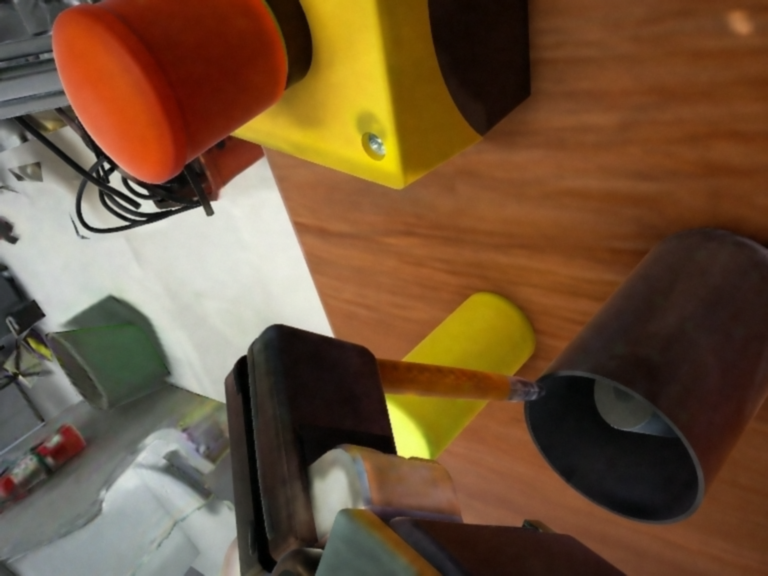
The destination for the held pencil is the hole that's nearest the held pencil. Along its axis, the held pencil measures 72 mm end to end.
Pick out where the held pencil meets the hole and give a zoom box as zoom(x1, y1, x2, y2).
zoom(410, 300, 670, 560)
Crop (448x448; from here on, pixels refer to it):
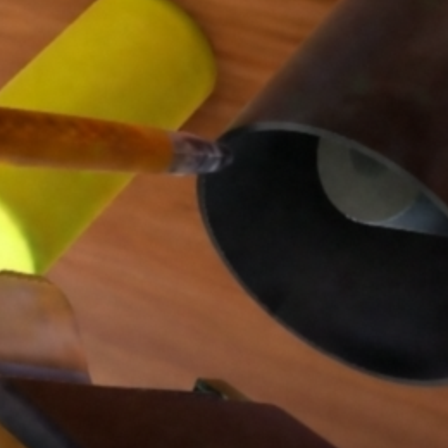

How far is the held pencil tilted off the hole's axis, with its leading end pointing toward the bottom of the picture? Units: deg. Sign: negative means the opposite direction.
-3

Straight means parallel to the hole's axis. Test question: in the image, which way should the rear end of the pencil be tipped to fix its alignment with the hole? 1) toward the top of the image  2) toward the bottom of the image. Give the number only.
1

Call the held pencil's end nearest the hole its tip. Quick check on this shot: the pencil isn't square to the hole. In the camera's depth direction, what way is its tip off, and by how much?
Away from the camera, 6°

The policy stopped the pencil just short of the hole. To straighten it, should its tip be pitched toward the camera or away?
Its tip should be pitched toward the camera.

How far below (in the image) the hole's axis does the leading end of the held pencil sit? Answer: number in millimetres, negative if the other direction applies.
4.2

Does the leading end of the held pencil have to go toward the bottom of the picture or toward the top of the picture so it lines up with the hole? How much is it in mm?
up, 4.2 mm

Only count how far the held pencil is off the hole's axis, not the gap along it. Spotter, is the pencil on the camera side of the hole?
No

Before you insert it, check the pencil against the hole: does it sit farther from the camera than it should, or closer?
Farther
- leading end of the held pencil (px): (223, 157)
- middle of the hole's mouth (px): (370, 153)
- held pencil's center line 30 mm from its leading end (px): (54, 141)
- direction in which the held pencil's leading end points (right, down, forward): [0.77, 0.15, 0.62]
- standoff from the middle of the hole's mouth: 22.2 mm
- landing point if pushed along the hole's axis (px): (337, 178)
